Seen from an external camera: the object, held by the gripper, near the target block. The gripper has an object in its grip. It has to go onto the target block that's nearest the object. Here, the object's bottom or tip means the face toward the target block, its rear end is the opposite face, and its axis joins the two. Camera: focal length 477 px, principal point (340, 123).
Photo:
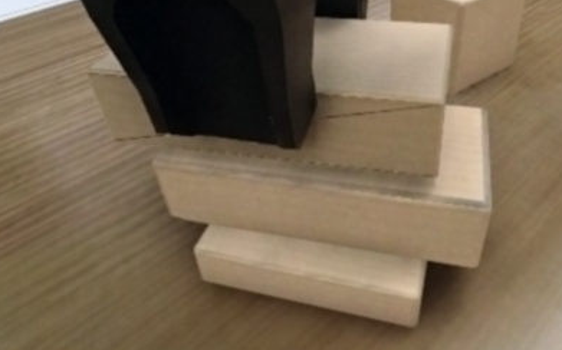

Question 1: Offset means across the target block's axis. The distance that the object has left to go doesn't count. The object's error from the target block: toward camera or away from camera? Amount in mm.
Away from camera, 5.4 mm.
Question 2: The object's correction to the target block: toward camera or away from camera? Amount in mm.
Toward camera, 5.4 mm.
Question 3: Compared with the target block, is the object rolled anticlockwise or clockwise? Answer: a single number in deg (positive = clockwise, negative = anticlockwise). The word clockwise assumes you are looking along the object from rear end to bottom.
0
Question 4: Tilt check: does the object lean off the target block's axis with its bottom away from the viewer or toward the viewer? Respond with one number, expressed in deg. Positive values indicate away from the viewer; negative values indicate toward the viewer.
-1
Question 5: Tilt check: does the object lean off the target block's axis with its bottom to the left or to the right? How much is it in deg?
0°
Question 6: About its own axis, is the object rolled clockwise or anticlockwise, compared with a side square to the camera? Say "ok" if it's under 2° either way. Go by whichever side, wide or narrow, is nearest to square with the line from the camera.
clockwise
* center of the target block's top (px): (328, 132)
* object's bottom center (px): (288, 114)
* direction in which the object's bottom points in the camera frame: [0.05, 0.81, 0.58]
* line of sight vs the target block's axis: 53°
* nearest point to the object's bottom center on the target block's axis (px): (327, 127)
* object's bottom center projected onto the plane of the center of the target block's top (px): (289, 119)
